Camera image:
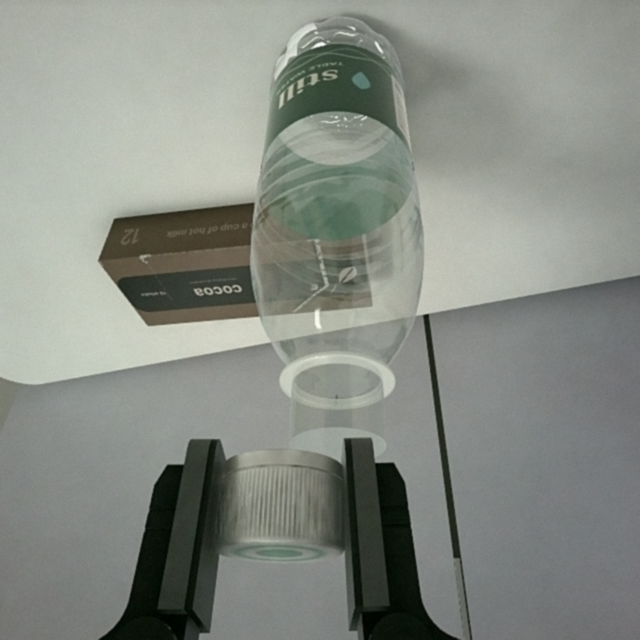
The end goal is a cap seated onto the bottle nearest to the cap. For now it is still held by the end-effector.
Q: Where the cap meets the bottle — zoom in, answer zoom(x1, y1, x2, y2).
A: zoom(150, 300, 460, 610)
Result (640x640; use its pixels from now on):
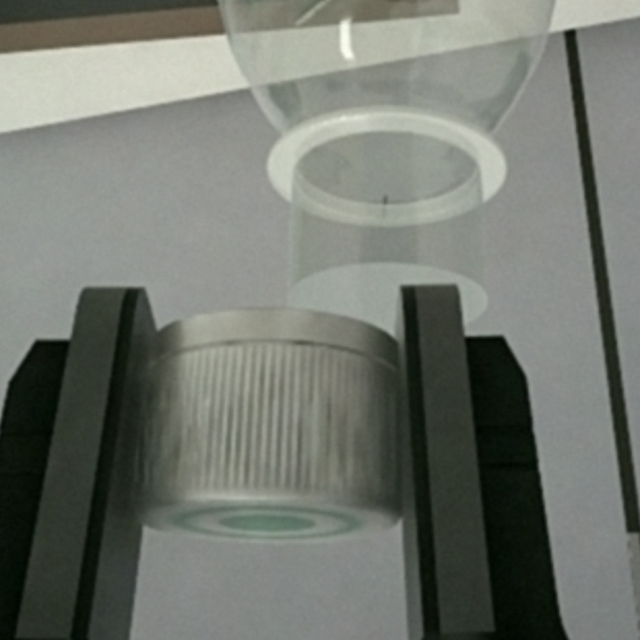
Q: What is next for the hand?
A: Move the cap 0.0135 m right and 0.0011 m farther from the camera. Then push it straight on.
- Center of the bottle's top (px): x=387, y=304
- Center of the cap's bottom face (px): x=276, y=348
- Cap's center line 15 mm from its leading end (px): x=269, y=479
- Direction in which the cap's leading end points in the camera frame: [0.01, -0.83, 0.55]
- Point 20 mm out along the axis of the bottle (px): x=388, y=471
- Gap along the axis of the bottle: 0.0063 m
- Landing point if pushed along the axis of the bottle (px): x=278, y=298
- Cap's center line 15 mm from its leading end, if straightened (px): x=269, y=478
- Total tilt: 2 degrees
